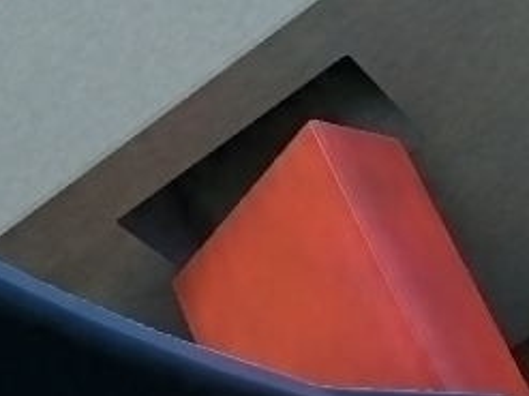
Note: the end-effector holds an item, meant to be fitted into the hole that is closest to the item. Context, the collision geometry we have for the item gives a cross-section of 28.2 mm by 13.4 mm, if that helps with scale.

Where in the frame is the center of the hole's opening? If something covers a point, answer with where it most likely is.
[273, 179]

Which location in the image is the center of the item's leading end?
[282, 211]

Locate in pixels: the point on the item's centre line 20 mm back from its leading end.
[348, 356]

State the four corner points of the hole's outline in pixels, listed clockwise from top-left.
[114, 221], [347, 53], [428, 138], [209, 289]

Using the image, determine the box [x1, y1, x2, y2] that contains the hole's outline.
[114, 53, 428, 289]

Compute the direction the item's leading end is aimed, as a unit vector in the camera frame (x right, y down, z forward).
[-0.38, -0.83, 0.42]

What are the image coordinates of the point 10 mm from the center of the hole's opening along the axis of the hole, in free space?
[296, 242]

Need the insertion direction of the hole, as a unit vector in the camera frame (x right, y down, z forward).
[-0.29, -0.78, 0.56]

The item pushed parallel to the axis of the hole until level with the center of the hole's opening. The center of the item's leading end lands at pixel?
[270, 179]

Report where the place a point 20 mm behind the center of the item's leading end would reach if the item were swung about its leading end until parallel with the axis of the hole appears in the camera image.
[331, 346]

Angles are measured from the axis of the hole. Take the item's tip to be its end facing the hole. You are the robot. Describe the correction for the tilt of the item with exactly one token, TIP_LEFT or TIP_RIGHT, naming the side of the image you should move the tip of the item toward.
TIP_RIGHT

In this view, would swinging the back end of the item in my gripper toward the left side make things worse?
No

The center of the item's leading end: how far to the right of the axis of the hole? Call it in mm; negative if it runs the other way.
-0.3

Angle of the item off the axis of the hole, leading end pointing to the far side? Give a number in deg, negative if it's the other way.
-9

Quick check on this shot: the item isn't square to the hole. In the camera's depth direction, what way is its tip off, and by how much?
Toward the camera, 9°

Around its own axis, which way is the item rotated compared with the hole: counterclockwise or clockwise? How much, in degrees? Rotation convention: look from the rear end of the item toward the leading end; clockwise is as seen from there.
Counterclockwise, 21 deg
